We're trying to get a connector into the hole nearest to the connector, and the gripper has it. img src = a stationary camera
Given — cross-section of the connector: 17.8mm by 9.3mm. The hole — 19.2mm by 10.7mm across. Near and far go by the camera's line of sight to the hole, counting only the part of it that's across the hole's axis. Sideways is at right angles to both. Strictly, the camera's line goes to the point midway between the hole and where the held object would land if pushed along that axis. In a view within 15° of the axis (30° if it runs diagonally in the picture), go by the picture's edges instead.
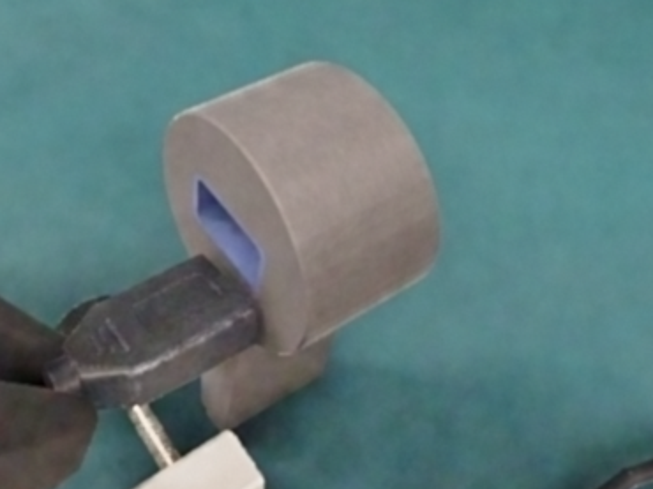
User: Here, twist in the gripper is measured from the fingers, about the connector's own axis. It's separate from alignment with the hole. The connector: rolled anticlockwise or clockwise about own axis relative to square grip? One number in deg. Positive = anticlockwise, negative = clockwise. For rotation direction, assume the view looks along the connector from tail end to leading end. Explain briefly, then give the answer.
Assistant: Across its leading end, its midline runs from [204, 268] to [259, 326]
Square in the fingers, that would run from [204, 263] to [259, 331]
So it's rolled about 7° anticlockwise
So: 7
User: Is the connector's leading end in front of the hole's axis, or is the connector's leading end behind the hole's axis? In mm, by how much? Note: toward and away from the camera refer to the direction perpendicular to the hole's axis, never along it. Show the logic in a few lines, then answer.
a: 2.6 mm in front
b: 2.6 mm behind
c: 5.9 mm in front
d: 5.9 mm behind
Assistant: Leading end at [230, 295], hole at [226, 232]
Gap along the axis ≈ 2.2 mm
Pushed straight in, it lands at [240, 290]
Its miss has a component of 13.0 px away from the viewer
Scale that way ≈ 2.2 px/mm
Offset = 13.0 / 2.2 = 5.9 mm
So: d
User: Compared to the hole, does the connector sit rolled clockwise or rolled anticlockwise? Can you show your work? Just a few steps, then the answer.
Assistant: Across its leading end, its midline runs from [204, 268] to [259, 326]
Matched to the hole, that would run from [204, 260] to [259, 334]
So it's rolled about 13° anticlockwise
So: anticlockwise
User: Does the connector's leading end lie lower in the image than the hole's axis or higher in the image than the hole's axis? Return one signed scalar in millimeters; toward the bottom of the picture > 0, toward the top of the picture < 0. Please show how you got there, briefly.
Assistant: Leading end at [230, 295], hole at [226, 232]
Gap along the axis ≈ 2.2 mm
Pushed straight in, it lands at [240, 290]
Its miss has a component of 58.5 px toward the bottom of the picture
Scale that way ≈ 5.91 px/mm
Offset = 58.5 / 5.91 = 9.9 mm
So: 9.9
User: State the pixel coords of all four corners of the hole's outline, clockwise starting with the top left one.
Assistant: [198, 176], [261, 251], [256, 291], [196, 215]
